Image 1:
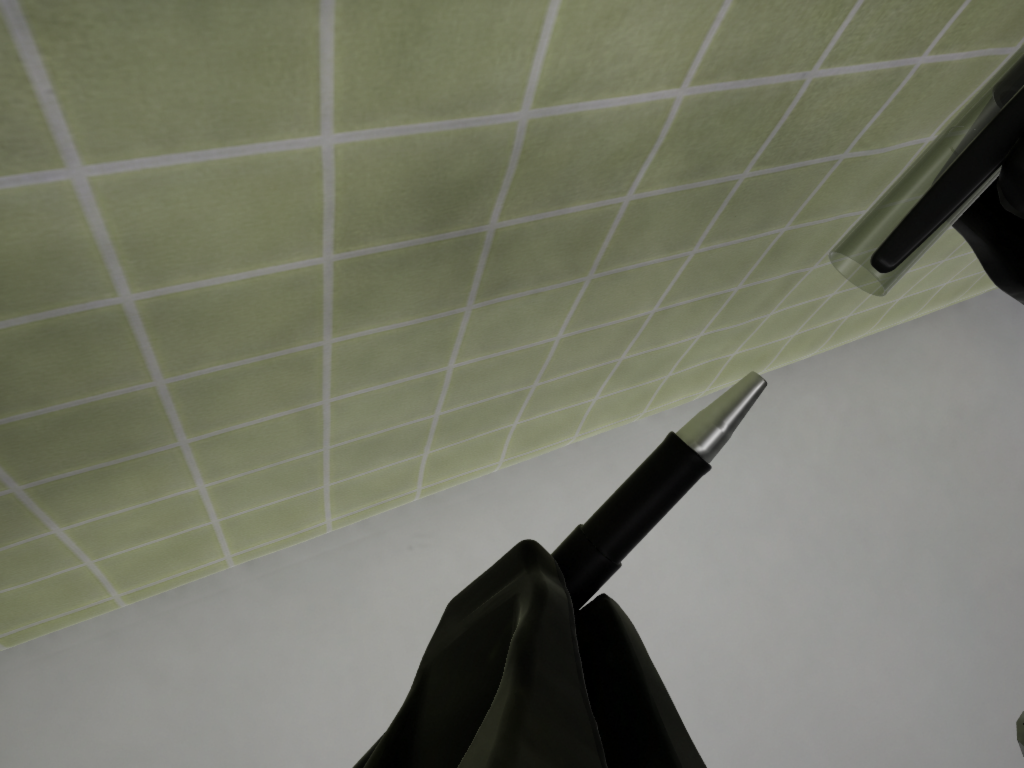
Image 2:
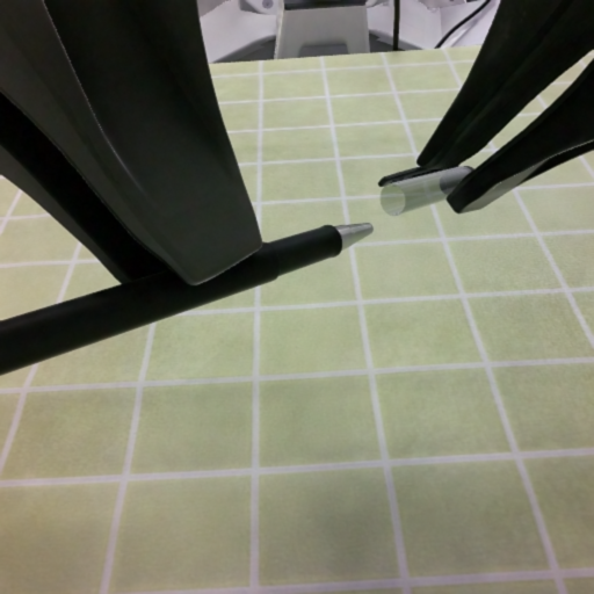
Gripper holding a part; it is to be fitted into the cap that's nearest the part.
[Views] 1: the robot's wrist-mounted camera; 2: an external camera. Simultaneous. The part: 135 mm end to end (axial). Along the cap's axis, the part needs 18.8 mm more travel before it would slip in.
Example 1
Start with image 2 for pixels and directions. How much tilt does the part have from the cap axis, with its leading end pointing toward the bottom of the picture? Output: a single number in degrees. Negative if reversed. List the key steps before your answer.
Leading end at (369, 228)
50 mm back along its center line: (220, 276)
If it were straight, that would be at (221, 275)
The difference has a component of 0.3 px toward the bottom of the picture
At about 4.65 px/mm, that's 0.3 / 4.65 = 0.1 mm
Its back end leans asin(0.1 / 50) = 0° that way
Answer: 0

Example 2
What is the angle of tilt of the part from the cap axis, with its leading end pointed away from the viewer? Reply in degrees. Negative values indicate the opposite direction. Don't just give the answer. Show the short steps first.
If it were straight, the part would be seen about 41° from end-on
It's seen about 42° from end-on
Its back end leans 42 - 41 = 1° away from the viewer, so its leading end points toward the viewer
Answer: -1

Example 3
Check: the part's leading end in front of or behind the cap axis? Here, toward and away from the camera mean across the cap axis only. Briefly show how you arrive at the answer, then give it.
Image 2: leading end at (369, 228), cap at (392, 199)
Image 1: leading end at (760, 377), cap at (856, 274)
Let g be the gap along the axis, d the offset away from image 2's camera, and s the offset downward in image 2
s ≈ 5.8 mm
In image 2 it looks 7.9 mm out along the axis: 0.62 g + 0.78 d - 0.02 s = 7.9
In image 1 it looks 20.1 mm out along the axis: 0.96 g - 0.18 d + 0.22 s = 20.1
Solving: g = 18.7 mm, d = -4.6 mm
Answer: In front

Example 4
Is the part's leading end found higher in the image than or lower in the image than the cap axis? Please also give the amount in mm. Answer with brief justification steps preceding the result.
Leading end at (369, 228), cap at (392, 199)
Gap along the axis ≈ 18.8 mm
Pushed straight in, it lands at (410, 215)
Its miss has a component of 19.6 px toward the bottom of the picture
Scale that way ≈ 3.37 px/mm
Offset = 19.6 / 3.37 = 5.8 mm
Answer: Lower, 5.8 mm
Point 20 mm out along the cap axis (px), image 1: (758, 378)
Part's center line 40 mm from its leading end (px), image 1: (586, 559)
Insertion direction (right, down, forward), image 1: [0.66, -0.74, -0.12]
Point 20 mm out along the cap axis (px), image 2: (348, 212)
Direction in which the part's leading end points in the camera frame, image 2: [0.73, -0.29, 0.62]
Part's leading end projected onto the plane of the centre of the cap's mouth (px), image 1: (846, 285)
